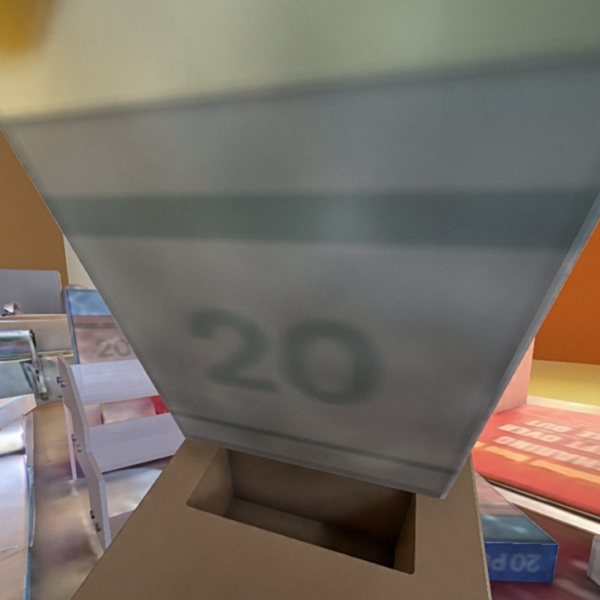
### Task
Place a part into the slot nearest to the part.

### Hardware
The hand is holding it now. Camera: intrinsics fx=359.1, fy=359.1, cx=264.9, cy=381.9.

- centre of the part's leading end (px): [312, 419]
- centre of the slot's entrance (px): [302, 495]
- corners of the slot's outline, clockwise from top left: [224, 439], [416, 485], [414, 575], [184, 505]
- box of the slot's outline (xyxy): [184, 439, 416, 575]
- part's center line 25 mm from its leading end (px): [305, 335]
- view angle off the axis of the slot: 35.7°
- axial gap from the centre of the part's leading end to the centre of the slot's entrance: 24.9 mm
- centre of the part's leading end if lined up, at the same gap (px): [305, 425]
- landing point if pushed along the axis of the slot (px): [308, 489]
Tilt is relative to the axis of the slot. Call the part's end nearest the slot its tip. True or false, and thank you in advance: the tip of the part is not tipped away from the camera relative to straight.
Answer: False
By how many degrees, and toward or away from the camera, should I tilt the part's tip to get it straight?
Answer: 12.9 degrees, toward the camera.
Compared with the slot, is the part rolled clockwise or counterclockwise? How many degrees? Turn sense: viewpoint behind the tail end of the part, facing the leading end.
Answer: 1.0° clockwise
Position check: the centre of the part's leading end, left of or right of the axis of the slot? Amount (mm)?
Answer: 1.6 mm right
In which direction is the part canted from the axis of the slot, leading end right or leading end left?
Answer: right
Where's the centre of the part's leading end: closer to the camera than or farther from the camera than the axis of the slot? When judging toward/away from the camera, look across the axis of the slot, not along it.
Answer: farther
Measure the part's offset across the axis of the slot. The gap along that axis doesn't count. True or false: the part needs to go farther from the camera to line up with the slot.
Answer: False
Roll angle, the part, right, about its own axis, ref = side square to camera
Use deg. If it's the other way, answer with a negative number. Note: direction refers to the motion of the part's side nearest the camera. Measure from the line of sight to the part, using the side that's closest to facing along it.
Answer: -18.3
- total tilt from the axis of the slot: 13.9°
